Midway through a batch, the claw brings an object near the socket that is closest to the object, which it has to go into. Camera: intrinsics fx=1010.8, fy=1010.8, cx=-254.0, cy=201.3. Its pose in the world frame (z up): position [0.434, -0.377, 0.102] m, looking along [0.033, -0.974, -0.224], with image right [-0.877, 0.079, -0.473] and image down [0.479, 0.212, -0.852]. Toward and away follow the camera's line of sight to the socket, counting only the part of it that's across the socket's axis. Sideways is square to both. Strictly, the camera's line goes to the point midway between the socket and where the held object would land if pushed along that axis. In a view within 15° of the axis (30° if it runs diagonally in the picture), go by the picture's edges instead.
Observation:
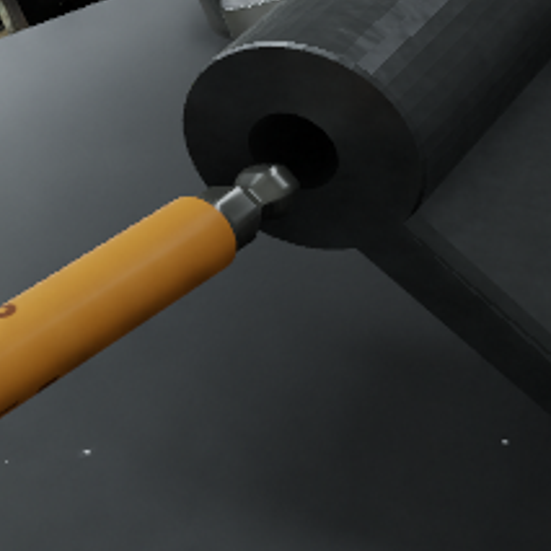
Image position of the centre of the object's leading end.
(280, 182)

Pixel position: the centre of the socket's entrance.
(291, 151)

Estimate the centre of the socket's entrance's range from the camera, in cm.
11.4 cm

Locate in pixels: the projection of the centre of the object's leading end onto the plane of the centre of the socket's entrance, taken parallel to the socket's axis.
(293, 169)

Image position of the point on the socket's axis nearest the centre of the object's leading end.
(278, 164)

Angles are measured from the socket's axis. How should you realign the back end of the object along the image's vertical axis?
Tilt it down

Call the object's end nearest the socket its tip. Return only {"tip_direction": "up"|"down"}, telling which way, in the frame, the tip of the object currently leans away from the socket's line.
{"tip_direction": "down"}

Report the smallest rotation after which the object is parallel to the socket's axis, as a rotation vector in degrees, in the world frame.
[-3, 7, 4]

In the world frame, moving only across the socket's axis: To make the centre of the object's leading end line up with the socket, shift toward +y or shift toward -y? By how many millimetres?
+y, 0.5 mm

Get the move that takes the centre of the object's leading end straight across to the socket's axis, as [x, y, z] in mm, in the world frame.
[-0.2, 0.5, 2.0]

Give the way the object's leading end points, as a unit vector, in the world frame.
[-0.91, -0.39, -0.13]

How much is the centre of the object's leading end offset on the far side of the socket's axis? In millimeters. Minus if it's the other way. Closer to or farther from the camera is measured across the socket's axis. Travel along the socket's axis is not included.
1.6

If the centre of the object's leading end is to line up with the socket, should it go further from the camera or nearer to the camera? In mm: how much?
nearer, 1.6 mm

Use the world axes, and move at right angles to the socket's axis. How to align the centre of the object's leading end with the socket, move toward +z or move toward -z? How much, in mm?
+z, 2.0 mm
